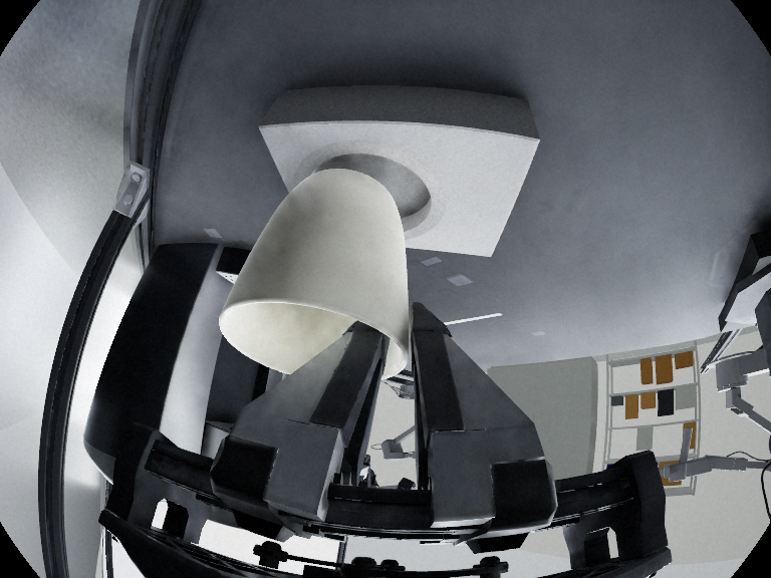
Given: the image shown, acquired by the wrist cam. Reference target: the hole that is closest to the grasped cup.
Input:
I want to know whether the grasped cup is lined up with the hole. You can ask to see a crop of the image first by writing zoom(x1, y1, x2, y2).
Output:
zoom(180, 60, 510, 390)
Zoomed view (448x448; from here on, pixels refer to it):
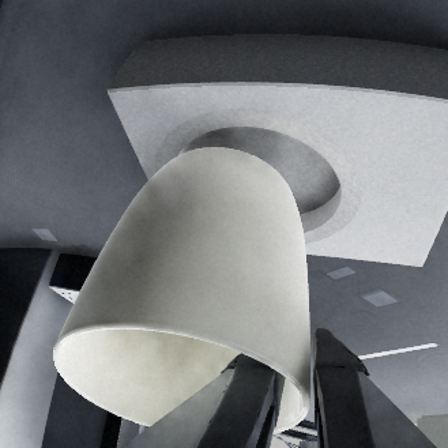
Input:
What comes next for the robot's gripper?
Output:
Tilt the grasped cup's tail end 12.3° to the far side, pivoting on its leading end. Move the grasped cup 12 mm right and 6 mm to the near side. Then slide it straight in.
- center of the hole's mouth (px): (255, 189)
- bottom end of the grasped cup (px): (223, 204)
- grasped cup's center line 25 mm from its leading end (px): (212, 246)
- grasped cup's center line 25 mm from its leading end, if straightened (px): (209, 254)
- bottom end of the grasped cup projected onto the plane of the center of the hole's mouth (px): (226, 192)
